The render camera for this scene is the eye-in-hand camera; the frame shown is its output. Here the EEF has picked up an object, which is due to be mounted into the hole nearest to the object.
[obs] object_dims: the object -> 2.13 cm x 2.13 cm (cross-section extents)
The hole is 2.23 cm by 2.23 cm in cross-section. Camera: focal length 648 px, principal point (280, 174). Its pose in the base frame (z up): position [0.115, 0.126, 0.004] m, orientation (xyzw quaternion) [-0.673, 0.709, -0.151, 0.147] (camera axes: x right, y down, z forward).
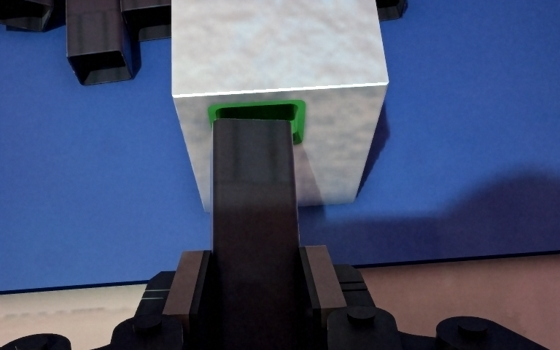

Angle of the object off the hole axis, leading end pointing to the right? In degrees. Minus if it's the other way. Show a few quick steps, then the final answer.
Leading end at (249, 139)
50 mm back along its center line: (255, 316)
If it were straight, that would be at (260, 318)
The difference has a component of 4.7 px to the left
At about 4.09 px/mm, that's 4.7 / 4.09 = 1.1 mm
Its rear end leans asin(1.1 / 50) = 1° that way, so its leading end points to the right
=> 1
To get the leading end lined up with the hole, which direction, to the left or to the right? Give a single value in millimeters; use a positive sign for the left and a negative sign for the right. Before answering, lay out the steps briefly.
Leading end at (249, 139), hole at (257, 126)
Gap along the axis ≈ 3.9 mm
Pushed straight in, it lands at (248, 127)
Its miss has a component of 9.0 px to the left
Scale that way ≈ 3.56 px/mm
Offset = 9.0 / 3.56 = 2.5 mm
=> -2.5
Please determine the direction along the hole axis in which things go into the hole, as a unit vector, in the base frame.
[1.00, 0.02, 0.00]
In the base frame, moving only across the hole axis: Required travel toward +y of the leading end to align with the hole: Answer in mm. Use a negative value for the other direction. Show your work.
Move to the right ≈ 2.5 mm, along [0.02, -1.00, -0.01]
Move further from the camera ≈ -0.3 mm, along [0.00, 0.01, -1.00]
y: 2.5 × -1.0 + -0.3 × 0.01 = -2.5 mm
=> -2.5
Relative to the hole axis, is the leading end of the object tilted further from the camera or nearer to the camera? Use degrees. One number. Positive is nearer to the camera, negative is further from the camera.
-3
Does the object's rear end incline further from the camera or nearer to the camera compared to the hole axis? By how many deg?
nearer, 3°
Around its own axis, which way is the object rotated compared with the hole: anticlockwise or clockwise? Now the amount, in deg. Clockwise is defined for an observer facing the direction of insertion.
clockwise, 8°
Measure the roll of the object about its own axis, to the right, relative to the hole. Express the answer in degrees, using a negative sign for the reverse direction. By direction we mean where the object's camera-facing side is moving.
8
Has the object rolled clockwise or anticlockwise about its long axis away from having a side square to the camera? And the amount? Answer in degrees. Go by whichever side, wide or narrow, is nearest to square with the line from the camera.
clockwise, 6°
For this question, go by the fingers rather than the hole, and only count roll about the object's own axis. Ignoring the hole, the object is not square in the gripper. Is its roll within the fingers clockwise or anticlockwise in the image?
Clockwise
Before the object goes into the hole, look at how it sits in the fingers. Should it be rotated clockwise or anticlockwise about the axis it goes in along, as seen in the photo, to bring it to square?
It should be rotated anticlockwise.
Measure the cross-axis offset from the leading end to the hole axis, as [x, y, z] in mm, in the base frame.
[0.1, -2.5, 0.2]
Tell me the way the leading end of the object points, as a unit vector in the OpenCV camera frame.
[-0.05, -0.89, 0.46]
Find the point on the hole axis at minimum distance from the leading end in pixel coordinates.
(258, 138)
